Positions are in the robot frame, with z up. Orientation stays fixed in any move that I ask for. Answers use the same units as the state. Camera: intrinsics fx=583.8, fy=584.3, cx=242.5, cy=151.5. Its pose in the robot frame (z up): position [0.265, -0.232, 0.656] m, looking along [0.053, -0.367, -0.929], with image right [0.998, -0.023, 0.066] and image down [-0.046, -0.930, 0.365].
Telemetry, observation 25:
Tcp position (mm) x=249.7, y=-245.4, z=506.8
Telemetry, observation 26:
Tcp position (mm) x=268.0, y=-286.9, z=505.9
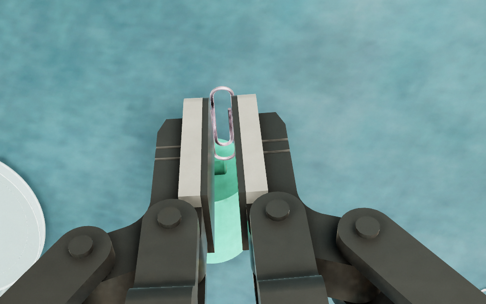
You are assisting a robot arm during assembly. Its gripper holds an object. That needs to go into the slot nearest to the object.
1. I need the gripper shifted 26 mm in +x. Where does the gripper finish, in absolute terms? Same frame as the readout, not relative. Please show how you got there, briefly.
Now at x=268.0, y=-286.9, z=505.9
Move by x=26.0, y=0.0, z=0.0
x: 268.0 + 26.0 = 294.0
y: -286.9 + 0.0 = -286.9
z: 505.9 + 0.0 = 505.9
So: x=294.0, y=-286.9, z=505.9
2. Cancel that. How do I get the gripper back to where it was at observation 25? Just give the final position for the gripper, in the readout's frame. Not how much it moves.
x=249.7, y=-245.4, z=506.8
